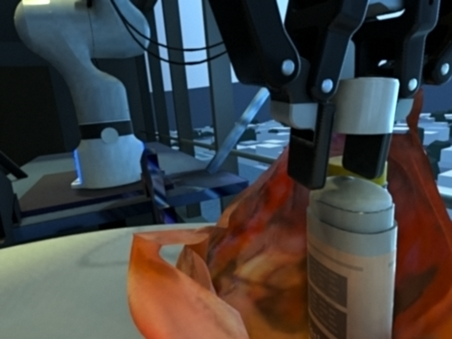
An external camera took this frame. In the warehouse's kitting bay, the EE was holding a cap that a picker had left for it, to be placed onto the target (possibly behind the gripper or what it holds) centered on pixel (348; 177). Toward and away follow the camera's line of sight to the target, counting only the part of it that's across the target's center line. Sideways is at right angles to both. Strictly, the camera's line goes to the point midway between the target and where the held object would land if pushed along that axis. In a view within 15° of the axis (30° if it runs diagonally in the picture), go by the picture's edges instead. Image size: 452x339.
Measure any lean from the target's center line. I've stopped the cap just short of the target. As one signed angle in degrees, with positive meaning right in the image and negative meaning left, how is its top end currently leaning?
5°
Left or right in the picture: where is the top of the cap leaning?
Right
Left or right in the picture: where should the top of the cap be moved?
Left
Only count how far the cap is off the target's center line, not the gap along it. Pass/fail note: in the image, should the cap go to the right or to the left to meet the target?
To the right
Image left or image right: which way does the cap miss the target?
Image left
